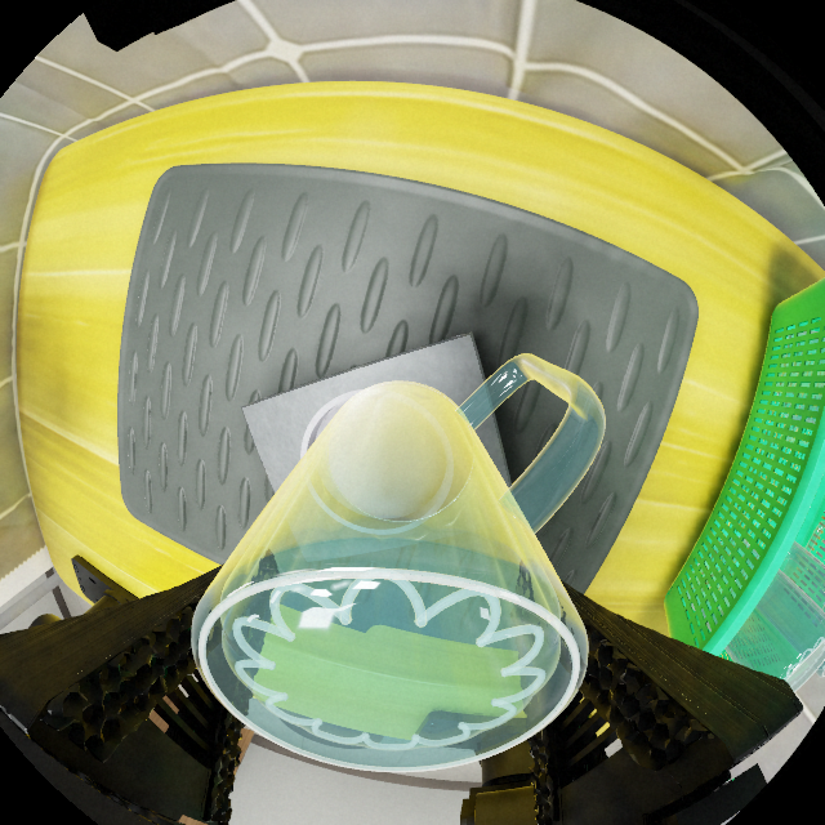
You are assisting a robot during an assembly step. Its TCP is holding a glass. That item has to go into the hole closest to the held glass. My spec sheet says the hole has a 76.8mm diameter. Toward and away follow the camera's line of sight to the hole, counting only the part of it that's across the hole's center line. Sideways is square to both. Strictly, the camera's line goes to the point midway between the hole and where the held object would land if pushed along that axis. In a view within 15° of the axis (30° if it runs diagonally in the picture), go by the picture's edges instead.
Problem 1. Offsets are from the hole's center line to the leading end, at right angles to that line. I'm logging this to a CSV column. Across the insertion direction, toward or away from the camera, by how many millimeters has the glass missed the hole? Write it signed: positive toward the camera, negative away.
14.2
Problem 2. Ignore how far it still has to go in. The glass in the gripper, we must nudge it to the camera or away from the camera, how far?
Away from the camera, 14.2 mm.
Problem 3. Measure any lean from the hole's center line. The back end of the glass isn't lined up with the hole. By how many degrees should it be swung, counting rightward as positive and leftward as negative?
-5°
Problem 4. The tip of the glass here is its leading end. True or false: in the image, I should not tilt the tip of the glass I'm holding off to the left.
True
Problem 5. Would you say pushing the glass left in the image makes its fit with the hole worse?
No
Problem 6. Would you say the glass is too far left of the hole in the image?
No
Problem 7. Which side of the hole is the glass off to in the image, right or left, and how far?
Right, 9.9 mm
